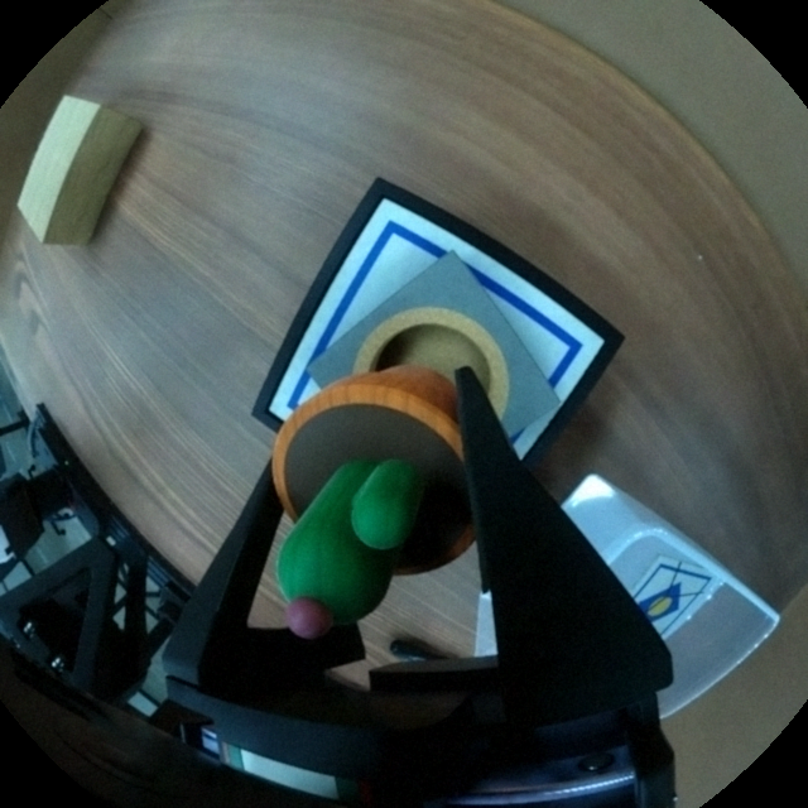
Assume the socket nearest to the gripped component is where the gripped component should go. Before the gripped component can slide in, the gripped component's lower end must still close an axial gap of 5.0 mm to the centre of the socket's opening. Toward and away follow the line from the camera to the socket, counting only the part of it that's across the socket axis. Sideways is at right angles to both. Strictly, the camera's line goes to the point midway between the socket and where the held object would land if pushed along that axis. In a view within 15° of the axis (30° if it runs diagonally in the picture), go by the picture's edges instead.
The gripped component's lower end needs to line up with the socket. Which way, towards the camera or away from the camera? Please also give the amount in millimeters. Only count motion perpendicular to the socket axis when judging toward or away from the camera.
towards, 13.3 mm
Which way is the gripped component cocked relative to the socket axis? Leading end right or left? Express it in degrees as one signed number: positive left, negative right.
-1
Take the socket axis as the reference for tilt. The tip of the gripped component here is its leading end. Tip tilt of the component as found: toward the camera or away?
As found, the tip is tilted 5° toward the camera.
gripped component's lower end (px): (412, 419)
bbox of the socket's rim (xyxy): [367, 323, 492, 447]
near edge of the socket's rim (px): (454, 328)
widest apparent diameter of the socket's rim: 127 px
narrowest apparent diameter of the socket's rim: 123 px
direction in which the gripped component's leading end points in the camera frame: [0.20, -0.31, 0.93]
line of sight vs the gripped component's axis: 23°
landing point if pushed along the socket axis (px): (413, 415)
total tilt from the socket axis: 5°
